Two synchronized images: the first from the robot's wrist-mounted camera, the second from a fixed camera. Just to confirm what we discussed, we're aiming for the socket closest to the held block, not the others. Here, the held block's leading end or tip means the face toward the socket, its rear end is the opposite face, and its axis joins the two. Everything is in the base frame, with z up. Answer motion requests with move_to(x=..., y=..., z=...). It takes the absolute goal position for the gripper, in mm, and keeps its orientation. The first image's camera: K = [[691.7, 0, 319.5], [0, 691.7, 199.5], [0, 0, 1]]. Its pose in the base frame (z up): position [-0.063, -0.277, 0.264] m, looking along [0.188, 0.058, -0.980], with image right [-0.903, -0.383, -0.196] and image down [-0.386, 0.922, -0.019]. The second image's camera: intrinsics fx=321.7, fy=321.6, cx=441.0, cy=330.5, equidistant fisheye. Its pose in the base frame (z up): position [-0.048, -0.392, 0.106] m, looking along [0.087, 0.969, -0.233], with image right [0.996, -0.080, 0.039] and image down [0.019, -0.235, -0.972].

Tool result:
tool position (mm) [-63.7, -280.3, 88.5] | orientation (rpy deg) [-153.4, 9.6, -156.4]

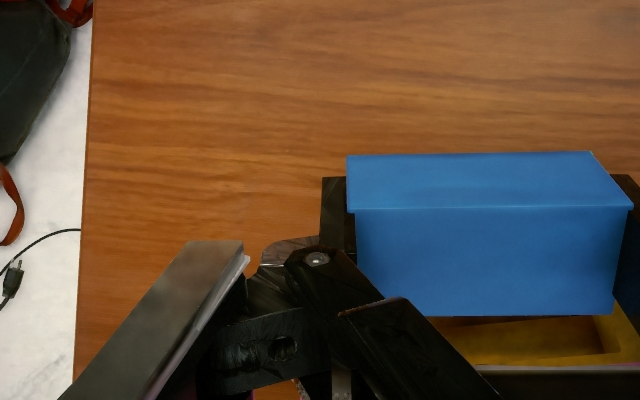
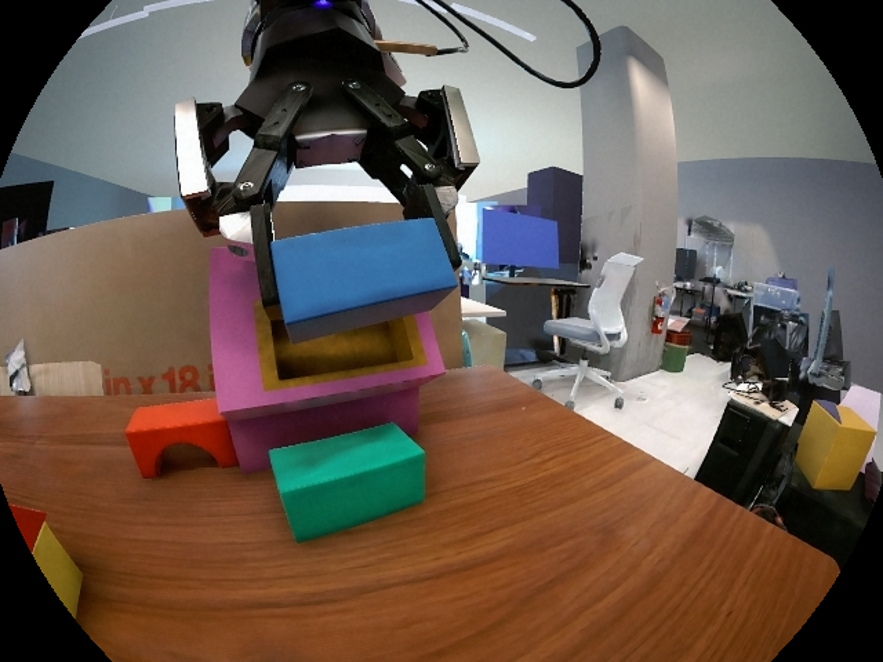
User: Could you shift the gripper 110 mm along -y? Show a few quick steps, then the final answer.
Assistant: Now at [-63.7, -280.3, 88.5]
Move by [0.0, -110.0, 0.0]
x: -63.7 + 0.0 = -63.7
y: -280.3 - 110.0 = -390.3
z: 88.5 + 0.0 = 88.5
Answer: move_to(x=-63.7, y=-390.3, z=88.5)
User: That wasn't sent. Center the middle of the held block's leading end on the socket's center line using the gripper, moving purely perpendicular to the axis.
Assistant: move_to(x=-62.6, y=-285.8, z=80.4)
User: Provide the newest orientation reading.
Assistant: [-153.4, 9.6, -156.4]
